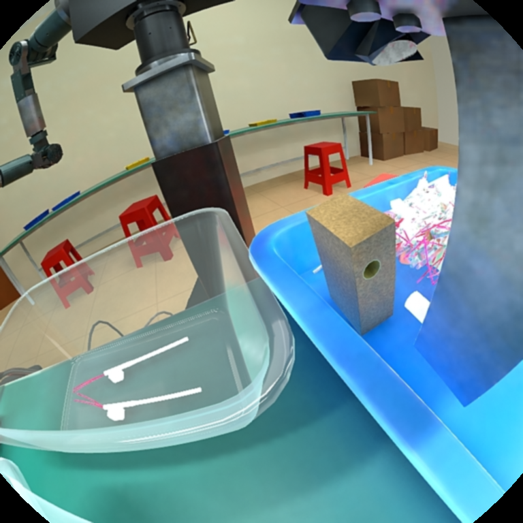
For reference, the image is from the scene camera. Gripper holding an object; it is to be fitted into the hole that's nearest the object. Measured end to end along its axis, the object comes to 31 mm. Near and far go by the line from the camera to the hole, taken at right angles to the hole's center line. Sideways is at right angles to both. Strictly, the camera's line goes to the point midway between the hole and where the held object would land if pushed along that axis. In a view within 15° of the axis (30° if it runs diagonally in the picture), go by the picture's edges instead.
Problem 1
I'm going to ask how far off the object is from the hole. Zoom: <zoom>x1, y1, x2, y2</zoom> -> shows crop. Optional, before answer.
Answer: <zoom>340, 230, 440, 330</zoom>
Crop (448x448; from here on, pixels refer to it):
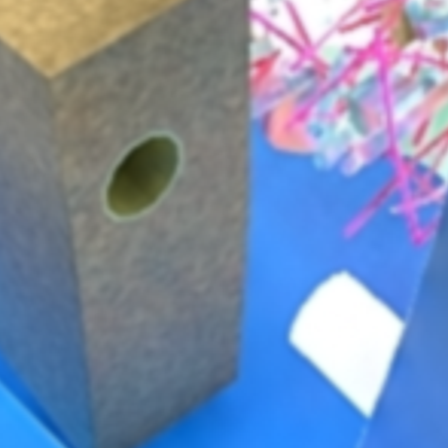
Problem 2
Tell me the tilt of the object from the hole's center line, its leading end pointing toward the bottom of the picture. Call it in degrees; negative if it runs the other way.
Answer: 0.9
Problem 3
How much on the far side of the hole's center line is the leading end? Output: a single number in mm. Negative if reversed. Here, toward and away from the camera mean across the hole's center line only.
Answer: -2.6
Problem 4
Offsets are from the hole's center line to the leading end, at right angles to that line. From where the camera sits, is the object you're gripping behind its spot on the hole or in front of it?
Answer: In front
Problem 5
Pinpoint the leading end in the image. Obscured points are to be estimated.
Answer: (321, 310)
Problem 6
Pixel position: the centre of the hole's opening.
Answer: (143, 177)
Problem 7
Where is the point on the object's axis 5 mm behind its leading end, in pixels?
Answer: (368, 353)
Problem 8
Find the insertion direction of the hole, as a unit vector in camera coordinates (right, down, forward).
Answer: [-0.29, -0.51, 0.81]
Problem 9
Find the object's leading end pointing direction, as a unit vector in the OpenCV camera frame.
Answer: [-0.30, -0.50, 0.81]
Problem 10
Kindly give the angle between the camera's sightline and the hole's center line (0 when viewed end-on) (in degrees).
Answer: 55.4 deg
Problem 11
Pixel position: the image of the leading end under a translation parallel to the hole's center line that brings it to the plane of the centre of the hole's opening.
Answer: (143, 149)
